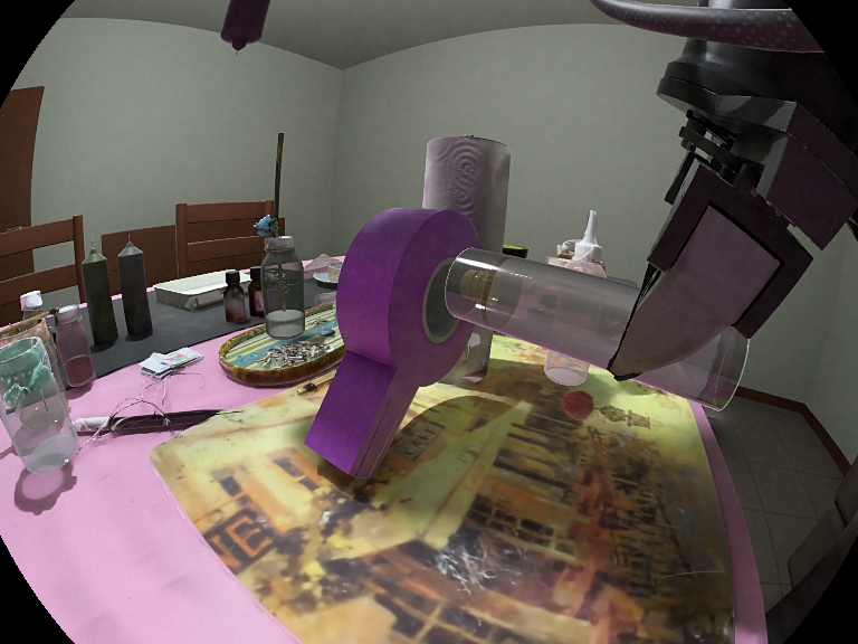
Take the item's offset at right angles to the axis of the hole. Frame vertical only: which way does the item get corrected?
Toward the bottom
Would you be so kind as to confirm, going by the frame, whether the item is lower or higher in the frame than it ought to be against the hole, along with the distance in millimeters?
Higher, 12 mm
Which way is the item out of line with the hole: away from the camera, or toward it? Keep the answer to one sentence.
It is out of line away from the camera.
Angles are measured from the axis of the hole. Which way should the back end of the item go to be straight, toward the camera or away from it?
Away from the camera, by 7°.
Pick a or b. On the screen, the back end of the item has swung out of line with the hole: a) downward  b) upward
a
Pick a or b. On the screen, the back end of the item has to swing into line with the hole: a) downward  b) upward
b
